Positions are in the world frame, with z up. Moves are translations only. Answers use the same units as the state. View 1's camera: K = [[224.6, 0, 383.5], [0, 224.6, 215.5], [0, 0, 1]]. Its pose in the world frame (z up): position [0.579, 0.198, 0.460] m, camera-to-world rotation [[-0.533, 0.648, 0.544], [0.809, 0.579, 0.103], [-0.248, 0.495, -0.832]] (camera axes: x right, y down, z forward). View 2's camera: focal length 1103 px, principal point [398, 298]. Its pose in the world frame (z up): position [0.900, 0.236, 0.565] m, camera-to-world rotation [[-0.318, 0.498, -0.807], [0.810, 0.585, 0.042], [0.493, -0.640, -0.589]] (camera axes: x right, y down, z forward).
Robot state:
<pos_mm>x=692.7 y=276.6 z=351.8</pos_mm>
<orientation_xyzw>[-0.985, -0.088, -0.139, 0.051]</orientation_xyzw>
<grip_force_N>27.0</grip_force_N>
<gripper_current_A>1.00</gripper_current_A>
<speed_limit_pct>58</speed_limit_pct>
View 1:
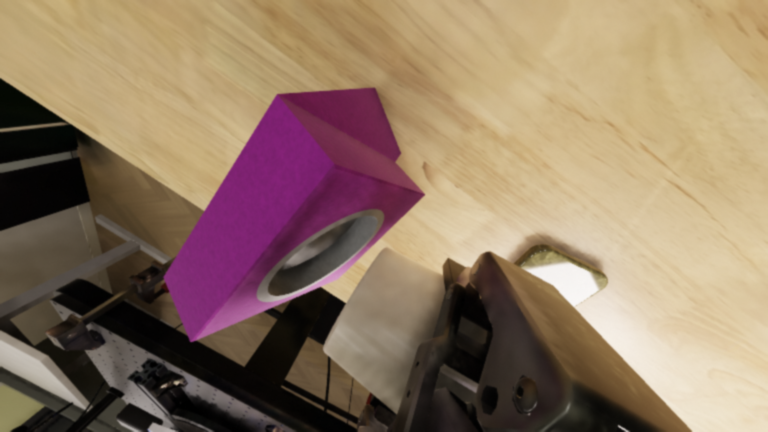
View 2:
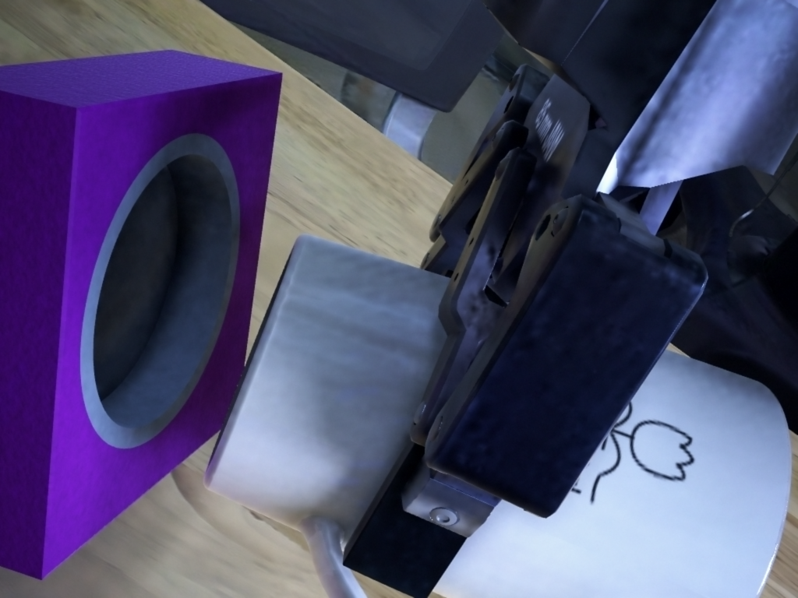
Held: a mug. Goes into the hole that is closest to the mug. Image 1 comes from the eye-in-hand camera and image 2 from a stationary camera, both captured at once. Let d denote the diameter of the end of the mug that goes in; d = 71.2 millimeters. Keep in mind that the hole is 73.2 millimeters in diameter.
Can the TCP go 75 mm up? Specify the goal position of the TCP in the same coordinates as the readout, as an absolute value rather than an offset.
x=692.7 y=276.6 z=426.8
